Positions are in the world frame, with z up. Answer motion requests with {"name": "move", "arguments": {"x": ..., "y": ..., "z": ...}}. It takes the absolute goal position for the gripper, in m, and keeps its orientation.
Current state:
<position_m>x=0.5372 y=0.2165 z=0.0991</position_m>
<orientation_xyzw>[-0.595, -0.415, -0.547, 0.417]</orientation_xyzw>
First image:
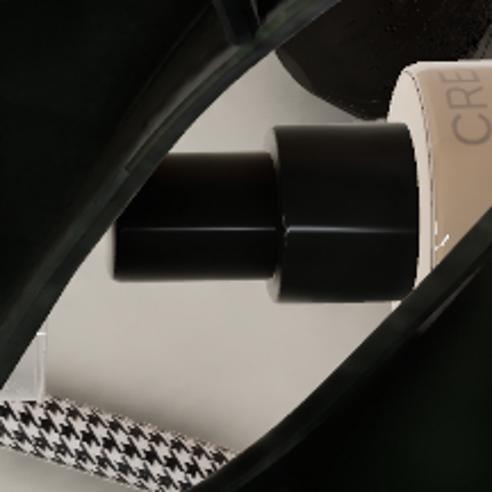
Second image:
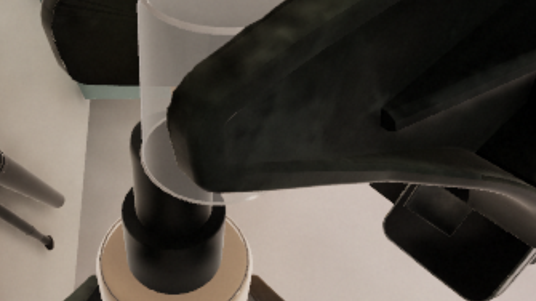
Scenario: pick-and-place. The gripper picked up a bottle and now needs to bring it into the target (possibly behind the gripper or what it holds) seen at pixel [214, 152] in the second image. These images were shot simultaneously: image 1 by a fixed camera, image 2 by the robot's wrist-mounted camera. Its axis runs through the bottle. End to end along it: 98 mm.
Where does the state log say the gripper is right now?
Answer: x=0.5372 y=0.2165 z=0.0991

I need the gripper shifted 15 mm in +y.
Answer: {"name": "move", "arguments": {"x": 0.5372, "y": 0.2315, "z": 0.0991}}
